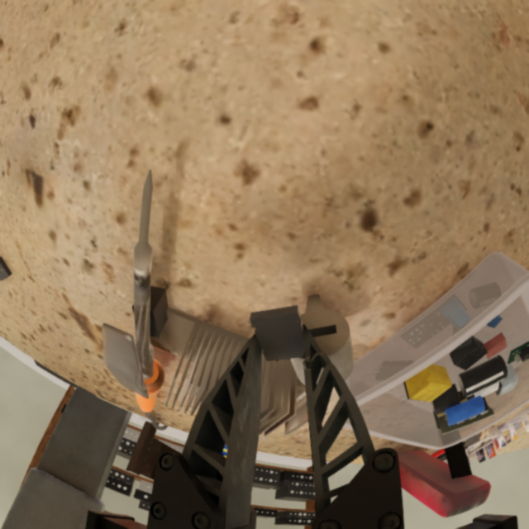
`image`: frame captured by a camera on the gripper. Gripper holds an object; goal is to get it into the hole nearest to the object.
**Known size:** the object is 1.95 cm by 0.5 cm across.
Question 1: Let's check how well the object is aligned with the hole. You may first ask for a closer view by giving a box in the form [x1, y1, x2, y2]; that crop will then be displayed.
[200, 280, 360, 440]
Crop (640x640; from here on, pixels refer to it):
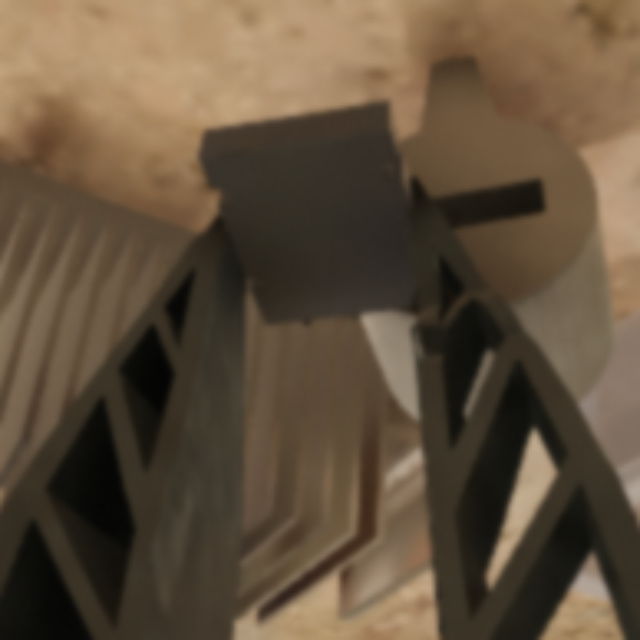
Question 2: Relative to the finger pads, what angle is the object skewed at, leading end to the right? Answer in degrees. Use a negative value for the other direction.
-0.1
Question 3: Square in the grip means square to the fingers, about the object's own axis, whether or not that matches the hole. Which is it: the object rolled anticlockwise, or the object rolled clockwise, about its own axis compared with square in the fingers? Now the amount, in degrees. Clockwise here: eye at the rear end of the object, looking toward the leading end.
0.0°
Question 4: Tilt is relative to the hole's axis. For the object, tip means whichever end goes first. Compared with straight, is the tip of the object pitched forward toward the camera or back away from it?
The tip is pitched forward toward the camera.
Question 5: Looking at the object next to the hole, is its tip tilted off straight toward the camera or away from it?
Its tip is tilted off toward the camera.
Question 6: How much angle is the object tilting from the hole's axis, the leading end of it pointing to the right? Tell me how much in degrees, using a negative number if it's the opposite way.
-2.8
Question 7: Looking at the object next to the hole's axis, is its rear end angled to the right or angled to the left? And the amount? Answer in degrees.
2.8° right
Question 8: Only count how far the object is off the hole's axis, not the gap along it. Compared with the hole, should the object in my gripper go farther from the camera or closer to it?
It should go farther from the camera.
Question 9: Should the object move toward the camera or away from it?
away
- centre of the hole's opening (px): [463, 209]
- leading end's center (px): [353, 318]
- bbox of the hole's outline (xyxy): [383, 178, 546, 239]
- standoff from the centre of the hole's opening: 0.5 mm
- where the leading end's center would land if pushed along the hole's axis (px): [354, 320]
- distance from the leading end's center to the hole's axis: 19.8 mm
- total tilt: 5.5°
